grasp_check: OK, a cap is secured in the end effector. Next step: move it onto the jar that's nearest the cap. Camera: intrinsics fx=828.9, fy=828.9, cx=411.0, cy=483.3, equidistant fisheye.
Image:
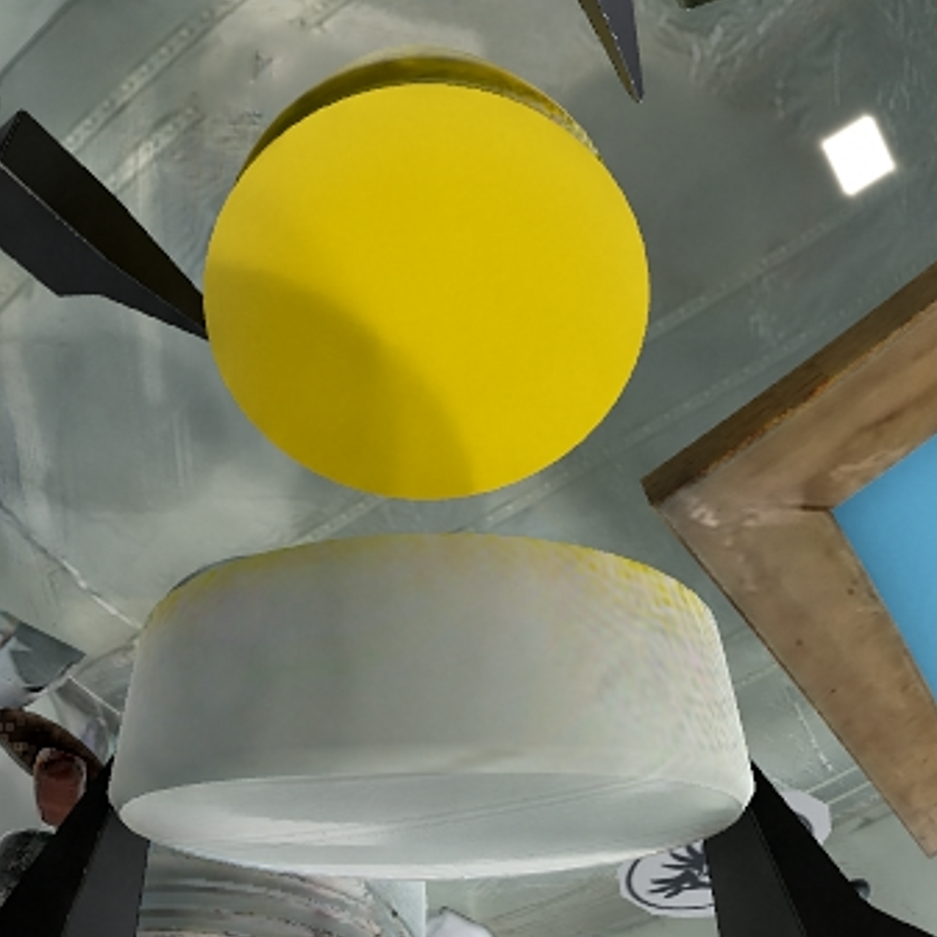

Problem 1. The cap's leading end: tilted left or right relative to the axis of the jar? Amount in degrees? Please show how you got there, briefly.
Leading end at (429, 679)
10 mm back along its center line: (430, 775)
If it were straight, that would be at (430, 757)
The difference has a component of 1.2 px left
At about 10.76 px/mm, that's 1.2 / 10.76 = 0.1 mm
Its tail end leans asin(0.1 / 10) = 1° that way, so its leading end points right
Answer: 1° right

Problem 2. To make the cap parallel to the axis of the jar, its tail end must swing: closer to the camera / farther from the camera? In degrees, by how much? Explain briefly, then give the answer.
If it were straight, the cap would be seen about 46° from end-on
It's seen about 69° from end-on
Its tail end leans 69 - 46 = 23° farther from the camera, so its leading end points closer to the camera
Answer: 23° closer

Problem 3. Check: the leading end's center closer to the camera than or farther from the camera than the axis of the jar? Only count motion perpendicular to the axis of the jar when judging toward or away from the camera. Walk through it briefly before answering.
Leading end at (429, 679), jar at (426, 311)
Gap along the axis ≈ 34.6 mm
Pushed straight on, it lands at (426, 488)
Its miss has a component of 177.8 px farther from the camera
Scale that way ≈ 7.09 px/mm
Offset = 177.8 / 7.09 = 25.1 mm
Answer: Farther
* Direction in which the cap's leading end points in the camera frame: [0.00, -0.83, 0.56]
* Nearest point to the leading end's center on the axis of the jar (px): (432, 464)
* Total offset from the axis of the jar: 25.1 mm
